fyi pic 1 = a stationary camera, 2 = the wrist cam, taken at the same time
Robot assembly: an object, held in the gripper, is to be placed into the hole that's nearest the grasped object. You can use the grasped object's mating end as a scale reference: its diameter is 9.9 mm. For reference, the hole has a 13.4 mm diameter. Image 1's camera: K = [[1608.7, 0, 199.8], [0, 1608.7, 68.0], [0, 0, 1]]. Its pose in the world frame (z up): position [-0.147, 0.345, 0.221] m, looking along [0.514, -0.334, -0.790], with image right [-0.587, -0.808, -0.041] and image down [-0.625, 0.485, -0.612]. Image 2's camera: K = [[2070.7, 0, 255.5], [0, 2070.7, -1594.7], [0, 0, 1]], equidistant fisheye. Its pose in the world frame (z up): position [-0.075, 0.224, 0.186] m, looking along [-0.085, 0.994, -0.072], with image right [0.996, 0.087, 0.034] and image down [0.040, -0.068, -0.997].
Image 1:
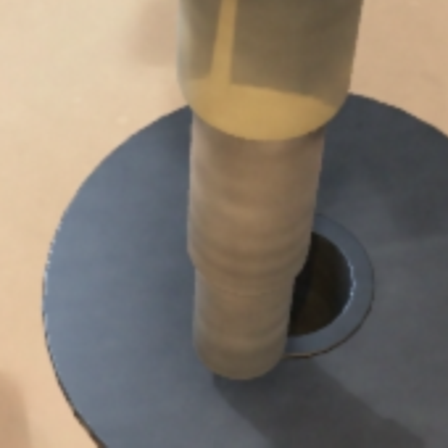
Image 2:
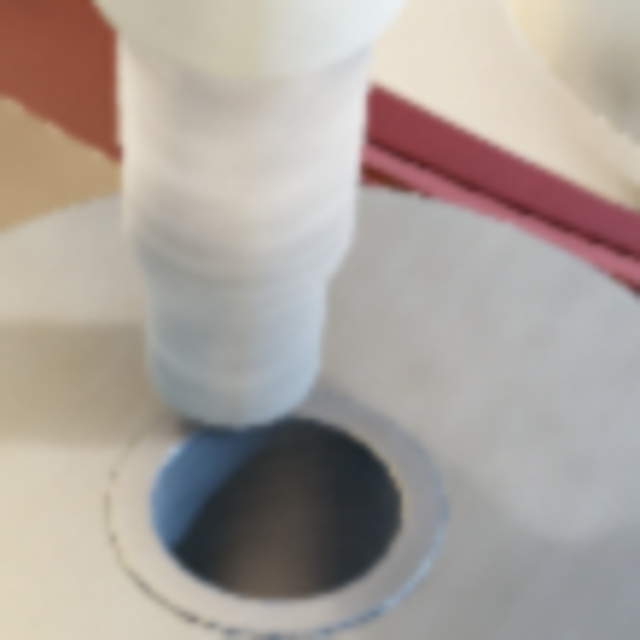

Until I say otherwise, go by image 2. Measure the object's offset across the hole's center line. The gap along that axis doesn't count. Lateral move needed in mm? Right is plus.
3.2 mm

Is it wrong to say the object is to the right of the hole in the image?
Yes

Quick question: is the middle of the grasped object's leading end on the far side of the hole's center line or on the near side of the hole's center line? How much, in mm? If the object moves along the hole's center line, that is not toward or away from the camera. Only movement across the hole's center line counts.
9.7 mm to the far side

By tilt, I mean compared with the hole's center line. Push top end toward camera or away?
away

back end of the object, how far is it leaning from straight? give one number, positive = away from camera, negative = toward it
-5°
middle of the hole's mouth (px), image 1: (289, 280)
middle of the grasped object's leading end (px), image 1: (238, 343)
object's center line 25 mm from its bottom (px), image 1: (251, 207)
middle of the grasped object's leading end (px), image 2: (232, 367)
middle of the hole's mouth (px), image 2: (276, 505)
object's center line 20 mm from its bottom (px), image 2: (238, 215)
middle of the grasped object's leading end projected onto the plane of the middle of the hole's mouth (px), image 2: (231, 378)
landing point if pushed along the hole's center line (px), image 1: (239, 349)

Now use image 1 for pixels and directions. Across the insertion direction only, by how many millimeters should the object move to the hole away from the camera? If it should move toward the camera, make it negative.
+8.5 mm
